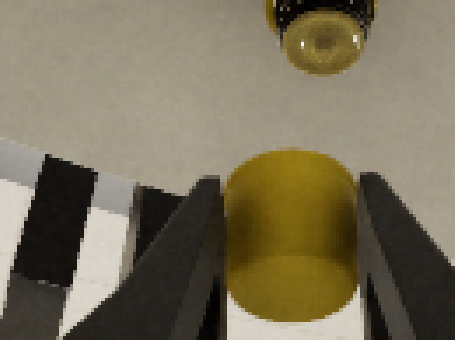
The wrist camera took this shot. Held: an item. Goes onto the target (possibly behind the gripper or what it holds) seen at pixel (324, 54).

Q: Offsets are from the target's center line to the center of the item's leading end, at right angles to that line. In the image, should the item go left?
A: No
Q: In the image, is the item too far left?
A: Yes
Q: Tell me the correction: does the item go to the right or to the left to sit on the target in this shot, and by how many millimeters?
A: To the right, 7.0 millimeters
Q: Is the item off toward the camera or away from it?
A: away
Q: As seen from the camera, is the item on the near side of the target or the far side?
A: far
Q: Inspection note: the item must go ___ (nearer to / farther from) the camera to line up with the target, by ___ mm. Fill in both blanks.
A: Nearer to, 6.1 mm
